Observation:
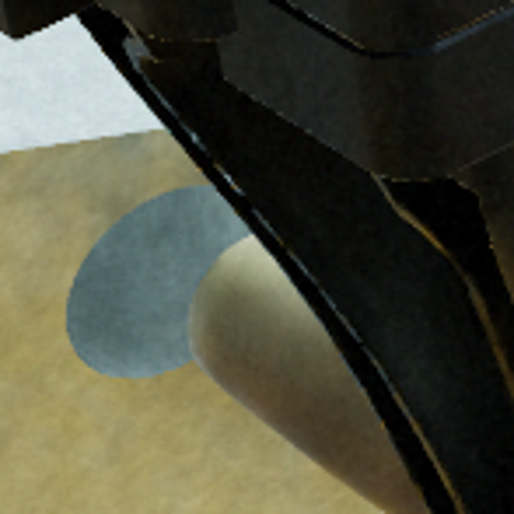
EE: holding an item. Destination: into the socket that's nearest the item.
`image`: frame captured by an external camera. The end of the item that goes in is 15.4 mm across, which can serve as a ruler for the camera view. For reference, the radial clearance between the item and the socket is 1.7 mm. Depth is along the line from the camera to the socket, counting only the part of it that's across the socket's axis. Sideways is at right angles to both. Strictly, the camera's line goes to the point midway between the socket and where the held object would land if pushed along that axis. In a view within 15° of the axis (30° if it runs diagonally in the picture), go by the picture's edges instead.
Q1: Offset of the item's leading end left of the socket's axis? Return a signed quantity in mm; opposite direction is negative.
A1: -3.7

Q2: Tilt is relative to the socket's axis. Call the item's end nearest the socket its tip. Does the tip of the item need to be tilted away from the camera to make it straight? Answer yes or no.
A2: no

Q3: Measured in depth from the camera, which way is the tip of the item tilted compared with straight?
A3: Away from the camera

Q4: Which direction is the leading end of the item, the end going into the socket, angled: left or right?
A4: left
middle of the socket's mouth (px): (168, 282)
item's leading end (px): (243, 300)
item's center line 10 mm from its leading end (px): (314, 346)
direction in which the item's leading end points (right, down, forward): [-0.54, -0.38, 0.75]
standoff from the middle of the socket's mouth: 5.2 mm
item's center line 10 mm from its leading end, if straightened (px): (305, 369)
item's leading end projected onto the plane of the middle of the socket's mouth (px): (212, 264)
